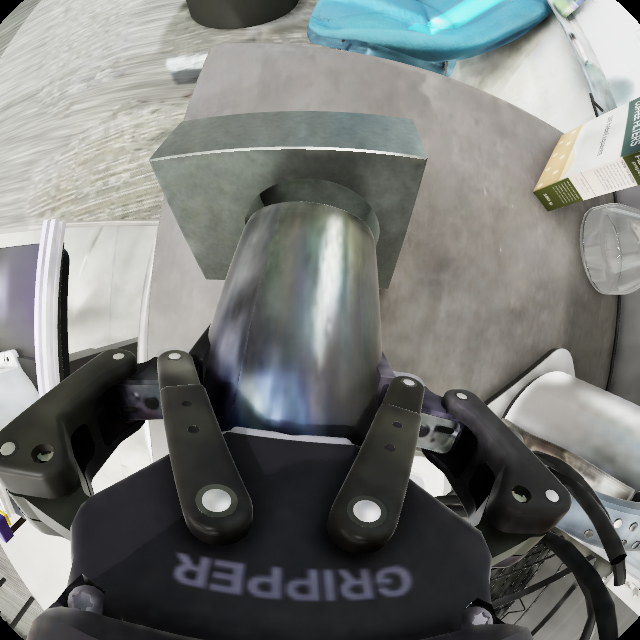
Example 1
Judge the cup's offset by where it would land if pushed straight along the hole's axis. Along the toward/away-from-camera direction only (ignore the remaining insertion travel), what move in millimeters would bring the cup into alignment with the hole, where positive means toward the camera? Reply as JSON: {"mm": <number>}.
{"mm": -16.3}

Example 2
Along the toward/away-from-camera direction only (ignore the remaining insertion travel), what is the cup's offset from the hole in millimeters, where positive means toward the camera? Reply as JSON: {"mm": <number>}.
{"mm": 16.3}

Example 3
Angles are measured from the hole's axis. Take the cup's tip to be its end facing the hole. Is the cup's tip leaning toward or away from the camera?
It's leaning toward the camera.

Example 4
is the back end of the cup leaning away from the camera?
yes

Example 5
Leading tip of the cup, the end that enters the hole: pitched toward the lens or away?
Toward the lens
